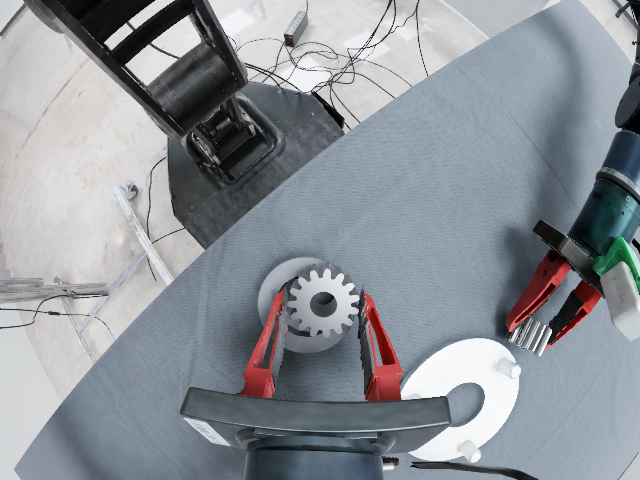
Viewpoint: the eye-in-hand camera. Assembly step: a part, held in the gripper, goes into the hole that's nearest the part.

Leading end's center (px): (323, 293)
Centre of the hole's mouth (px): (306, 306)
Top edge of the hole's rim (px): (305, 275)
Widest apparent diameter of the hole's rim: 63 px
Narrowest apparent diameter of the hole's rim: 61 px
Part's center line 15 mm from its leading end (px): (323, 299)
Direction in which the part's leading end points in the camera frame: [0.01, -0.06, 1.00]
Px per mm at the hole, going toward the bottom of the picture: 1.4
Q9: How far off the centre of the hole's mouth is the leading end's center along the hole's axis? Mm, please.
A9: Can't tell exactly when looking along the axis: roughly 0 to 11 mm. A look from the side would help.
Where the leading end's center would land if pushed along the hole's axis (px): (323, 292)
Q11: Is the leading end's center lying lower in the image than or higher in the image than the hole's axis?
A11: Higher
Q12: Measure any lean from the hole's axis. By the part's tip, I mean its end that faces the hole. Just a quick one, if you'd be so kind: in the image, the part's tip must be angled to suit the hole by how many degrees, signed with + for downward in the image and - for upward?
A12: +8°
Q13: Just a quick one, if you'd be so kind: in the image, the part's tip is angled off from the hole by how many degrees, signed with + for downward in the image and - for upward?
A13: -8°
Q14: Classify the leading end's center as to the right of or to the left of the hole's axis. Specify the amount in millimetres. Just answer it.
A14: 12 mm right
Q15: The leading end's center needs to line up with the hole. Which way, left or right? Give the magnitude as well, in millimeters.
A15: 12 mm left
